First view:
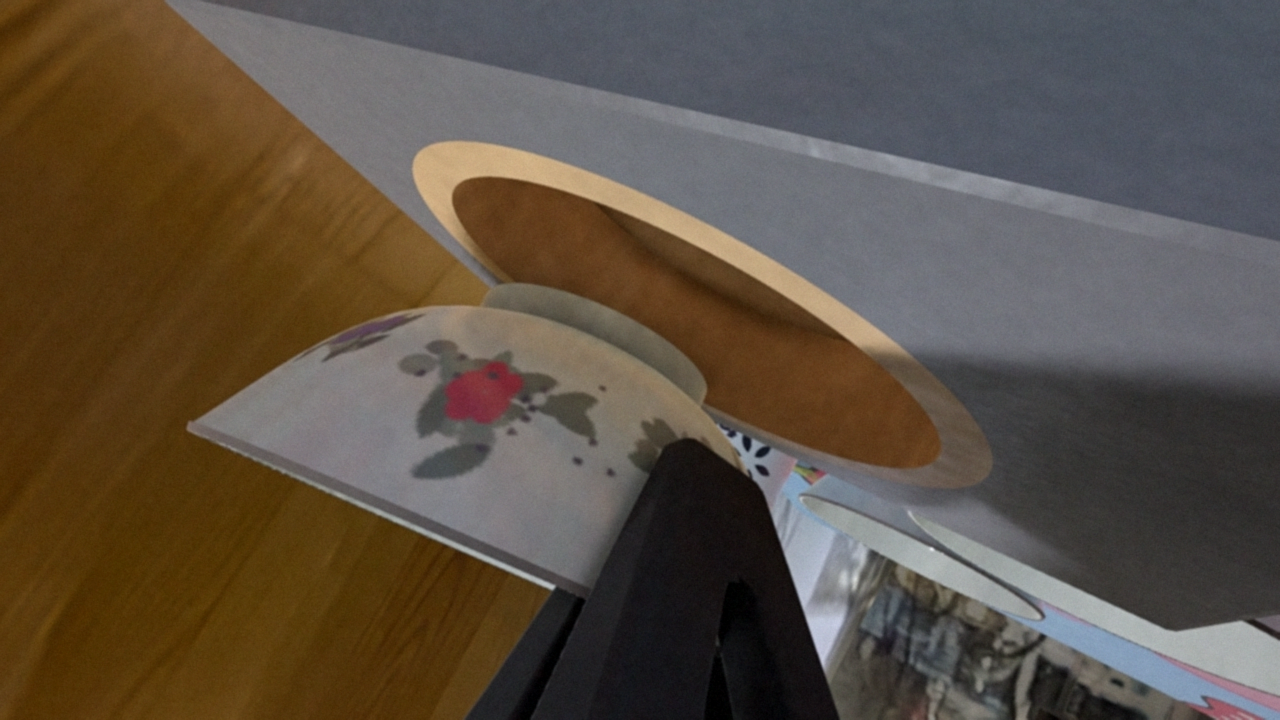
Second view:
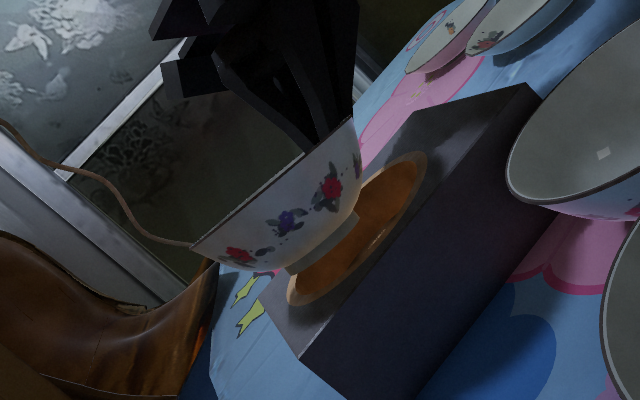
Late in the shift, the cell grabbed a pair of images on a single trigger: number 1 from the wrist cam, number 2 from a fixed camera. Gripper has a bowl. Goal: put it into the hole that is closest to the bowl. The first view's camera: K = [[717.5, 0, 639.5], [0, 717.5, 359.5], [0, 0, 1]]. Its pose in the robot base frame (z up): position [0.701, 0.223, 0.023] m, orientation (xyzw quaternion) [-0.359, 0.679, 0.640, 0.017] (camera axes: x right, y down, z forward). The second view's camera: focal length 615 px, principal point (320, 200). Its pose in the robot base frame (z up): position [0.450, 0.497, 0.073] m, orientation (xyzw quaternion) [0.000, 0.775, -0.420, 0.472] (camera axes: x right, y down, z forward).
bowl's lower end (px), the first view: (594, 350)
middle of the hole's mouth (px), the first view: (681, 341)
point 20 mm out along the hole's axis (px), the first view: (616, 457)
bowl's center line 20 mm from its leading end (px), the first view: (544, 459)
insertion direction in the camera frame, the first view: [0.48, -0.86, 0.18]
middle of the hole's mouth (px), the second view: (353, 225)
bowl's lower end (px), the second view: (324, 245)
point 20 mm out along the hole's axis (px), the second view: (321, 196)
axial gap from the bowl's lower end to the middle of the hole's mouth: 6 mm
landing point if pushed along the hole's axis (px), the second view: (334, 254)
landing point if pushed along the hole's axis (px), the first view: (611, 321)
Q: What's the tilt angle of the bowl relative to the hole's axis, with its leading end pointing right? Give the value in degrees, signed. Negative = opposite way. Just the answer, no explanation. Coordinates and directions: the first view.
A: -6
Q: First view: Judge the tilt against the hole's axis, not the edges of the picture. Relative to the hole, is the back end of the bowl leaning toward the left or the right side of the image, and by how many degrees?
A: Toward the right side, 6 degrees
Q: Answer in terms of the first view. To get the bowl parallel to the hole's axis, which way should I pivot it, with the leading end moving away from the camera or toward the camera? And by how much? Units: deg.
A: 9° toward
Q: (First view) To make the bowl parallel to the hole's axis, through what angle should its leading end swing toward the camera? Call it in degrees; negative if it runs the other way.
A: 9
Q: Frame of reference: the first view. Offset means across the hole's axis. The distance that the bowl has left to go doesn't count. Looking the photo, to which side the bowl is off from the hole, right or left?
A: Left
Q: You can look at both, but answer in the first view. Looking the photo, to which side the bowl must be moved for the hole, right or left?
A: Right
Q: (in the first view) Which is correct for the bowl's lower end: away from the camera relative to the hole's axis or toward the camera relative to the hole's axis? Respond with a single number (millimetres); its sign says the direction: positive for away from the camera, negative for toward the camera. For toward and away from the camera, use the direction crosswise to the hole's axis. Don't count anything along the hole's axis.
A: 12
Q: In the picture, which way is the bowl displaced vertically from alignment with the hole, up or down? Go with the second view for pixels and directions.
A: Down
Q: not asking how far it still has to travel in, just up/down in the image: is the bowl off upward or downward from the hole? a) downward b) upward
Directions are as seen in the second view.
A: a
